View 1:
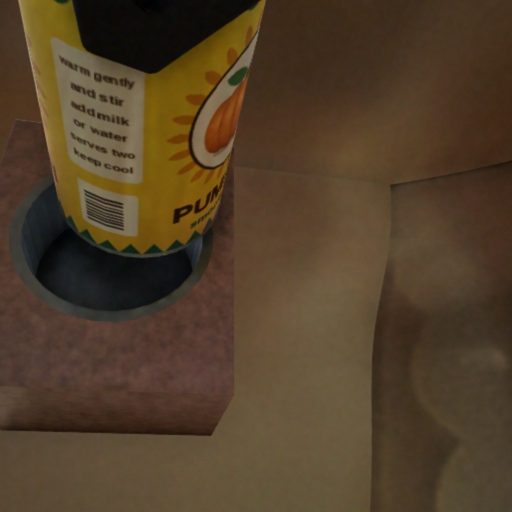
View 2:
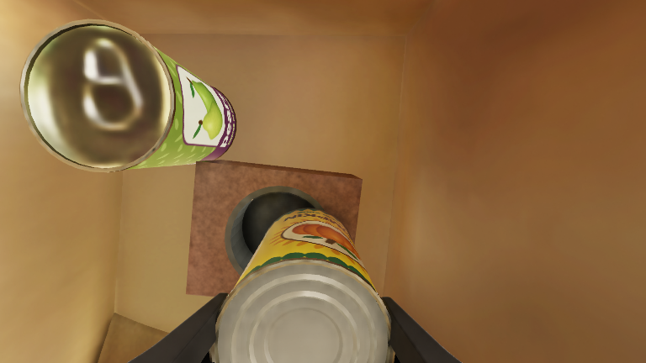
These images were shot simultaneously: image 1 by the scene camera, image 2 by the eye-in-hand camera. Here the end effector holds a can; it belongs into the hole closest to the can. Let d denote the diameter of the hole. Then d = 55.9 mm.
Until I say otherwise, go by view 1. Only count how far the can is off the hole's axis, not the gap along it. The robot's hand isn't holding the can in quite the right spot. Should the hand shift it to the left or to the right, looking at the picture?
It should shift it to the left.

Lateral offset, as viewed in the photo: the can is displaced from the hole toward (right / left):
Right

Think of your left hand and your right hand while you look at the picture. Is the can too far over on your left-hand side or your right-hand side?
It's too far over on the right-hand side.

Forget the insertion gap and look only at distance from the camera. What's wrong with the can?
Too far from the camera.

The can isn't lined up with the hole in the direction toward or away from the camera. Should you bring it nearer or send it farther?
Nearer
